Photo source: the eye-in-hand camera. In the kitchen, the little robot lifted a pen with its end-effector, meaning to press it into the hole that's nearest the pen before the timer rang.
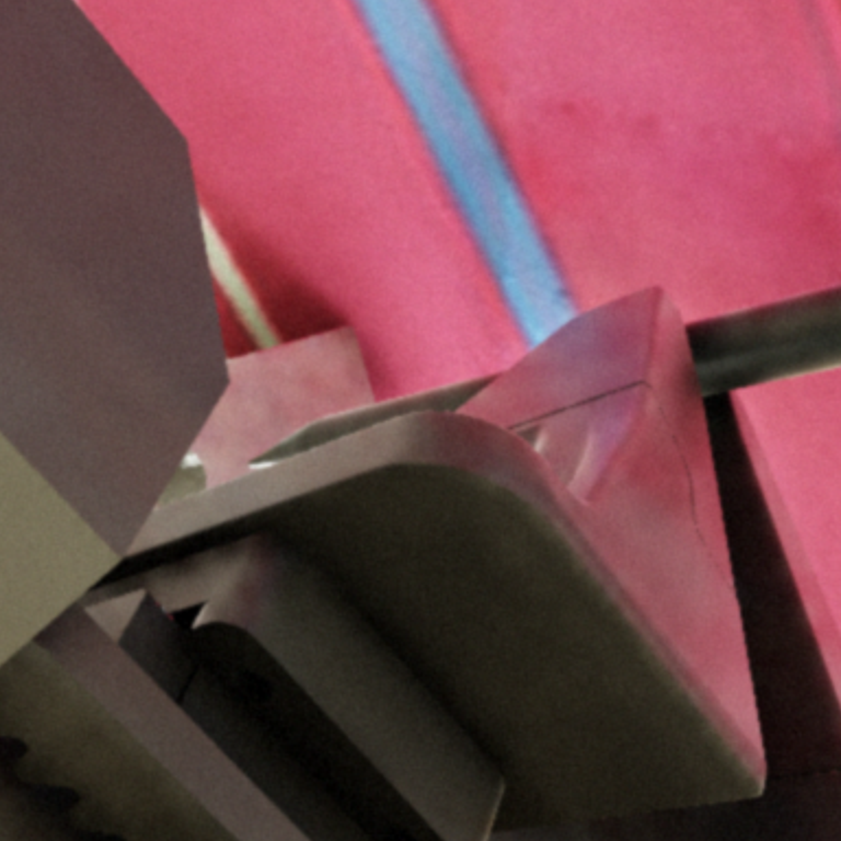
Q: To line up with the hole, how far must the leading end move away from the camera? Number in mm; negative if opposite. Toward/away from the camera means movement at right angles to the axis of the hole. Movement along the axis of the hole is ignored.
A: -3.4
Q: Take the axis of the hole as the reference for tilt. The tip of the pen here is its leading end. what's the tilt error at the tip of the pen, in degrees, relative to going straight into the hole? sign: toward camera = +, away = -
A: +6°
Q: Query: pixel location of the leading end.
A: x=250, y=464
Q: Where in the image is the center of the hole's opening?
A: x=177, y=479
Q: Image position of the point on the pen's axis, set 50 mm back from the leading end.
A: x=536, y=396
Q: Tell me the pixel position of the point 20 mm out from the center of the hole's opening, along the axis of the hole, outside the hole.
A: x=255, y=463
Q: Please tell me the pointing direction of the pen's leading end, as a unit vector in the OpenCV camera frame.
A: [-0.62, 0.16, 0.77]
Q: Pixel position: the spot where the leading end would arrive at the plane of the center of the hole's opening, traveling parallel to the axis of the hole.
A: x=198, y=475
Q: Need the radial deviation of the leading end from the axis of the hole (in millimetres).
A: 3.4 mm
